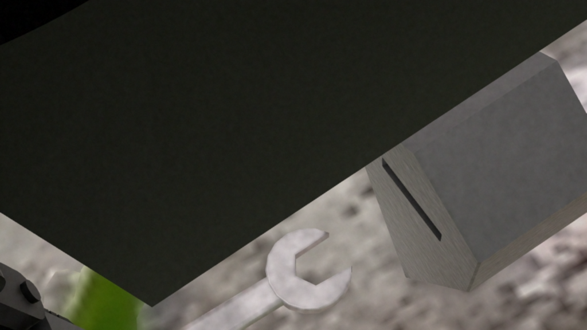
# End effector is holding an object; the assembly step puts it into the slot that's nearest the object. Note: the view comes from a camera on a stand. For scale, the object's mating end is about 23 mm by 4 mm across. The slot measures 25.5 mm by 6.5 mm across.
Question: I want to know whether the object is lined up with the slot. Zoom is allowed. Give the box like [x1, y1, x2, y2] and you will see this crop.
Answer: [150, 20, 460, 330]
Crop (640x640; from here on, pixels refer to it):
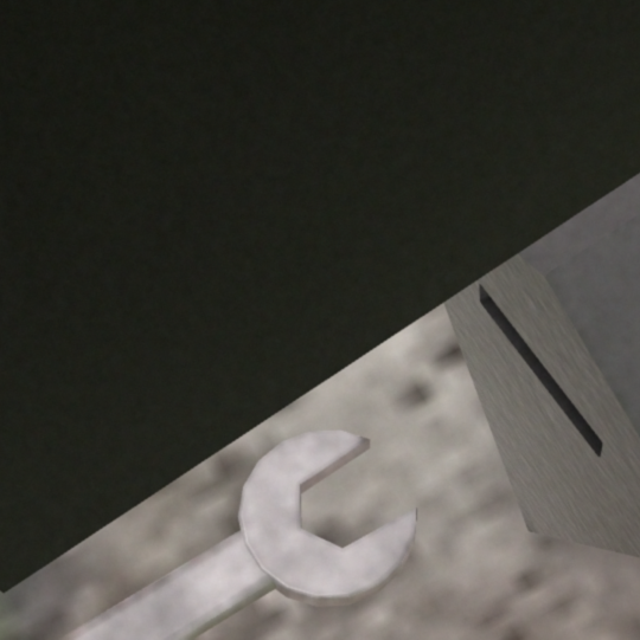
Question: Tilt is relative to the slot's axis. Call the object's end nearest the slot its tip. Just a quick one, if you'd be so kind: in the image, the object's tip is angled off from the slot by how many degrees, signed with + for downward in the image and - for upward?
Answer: +2°
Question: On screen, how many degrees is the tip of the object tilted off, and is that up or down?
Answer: 2°, down
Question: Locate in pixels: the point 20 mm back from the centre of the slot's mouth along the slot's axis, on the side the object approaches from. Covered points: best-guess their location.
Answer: (404, 457)
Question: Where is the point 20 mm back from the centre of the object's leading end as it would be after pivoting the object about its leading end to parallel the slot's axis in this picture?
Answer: (264, 561)
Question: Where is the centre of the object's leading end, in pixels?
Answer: (393, 477)
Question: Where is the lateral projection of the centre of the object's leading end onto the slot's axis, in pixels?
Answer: (396, 462)
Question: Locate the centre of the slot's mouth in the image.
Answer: (538, 369)
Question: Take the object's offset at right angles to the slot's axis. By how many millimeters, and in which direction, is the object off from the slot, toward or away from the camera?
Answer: 12.4 mm away from the camera
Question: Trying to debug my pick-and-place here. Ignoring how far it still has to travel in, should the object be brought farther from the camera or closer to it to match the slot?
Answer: Closer
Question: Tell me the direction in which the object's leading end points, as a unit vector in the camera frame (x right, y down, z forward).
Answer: [0.85, -0.48, 0.23]
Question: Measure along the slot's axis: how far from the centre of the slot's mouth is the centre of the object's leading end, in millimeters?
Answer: 21.2 mm
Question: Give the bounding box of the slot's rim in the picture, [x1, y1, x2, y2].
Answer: [479, 282, 603, 458]
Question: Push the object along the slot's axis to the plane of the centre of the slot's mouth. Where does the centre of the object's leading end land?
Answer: (527, 389)
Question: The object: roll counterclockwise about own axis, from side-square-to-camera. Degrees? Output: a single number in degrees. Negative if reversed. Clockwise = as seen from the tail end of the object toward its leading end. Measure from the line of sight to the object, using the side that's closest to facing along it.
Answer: 17
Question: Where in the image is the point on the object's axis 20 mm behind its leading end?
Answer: (262, 556)
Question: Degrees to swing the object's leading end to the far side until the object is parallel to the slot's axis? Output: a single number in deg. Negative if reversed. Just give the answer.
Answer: -7
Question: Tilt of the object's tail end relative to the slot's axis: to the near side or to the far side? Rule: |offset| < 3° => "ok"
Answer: Near side
